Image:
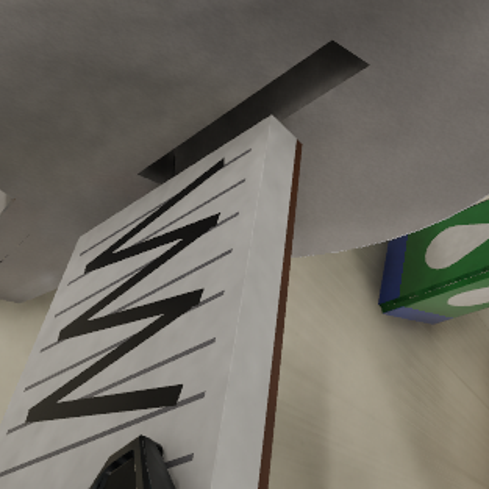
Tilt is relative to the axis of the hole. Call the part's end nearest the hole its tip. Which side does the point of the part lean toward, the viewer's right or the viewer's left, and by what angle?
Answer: The viewer's right, 8°
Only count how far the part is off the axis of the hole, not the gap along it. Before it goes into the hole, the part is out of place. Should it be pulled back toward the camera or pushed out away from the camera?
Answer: Pulled back
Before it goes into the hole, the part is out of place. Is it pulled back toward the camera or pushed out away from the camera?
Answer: Pushed out
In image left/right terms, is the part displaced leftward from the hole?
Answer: Yes
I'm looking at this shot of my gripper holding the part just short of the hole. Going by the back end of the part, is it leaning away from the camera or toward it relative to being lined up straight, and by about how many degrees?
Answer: Toward the camera, 15°
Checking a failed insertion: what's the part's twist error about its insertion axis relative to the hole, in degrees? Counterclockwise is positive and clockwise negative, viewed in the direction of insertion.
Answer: -5°
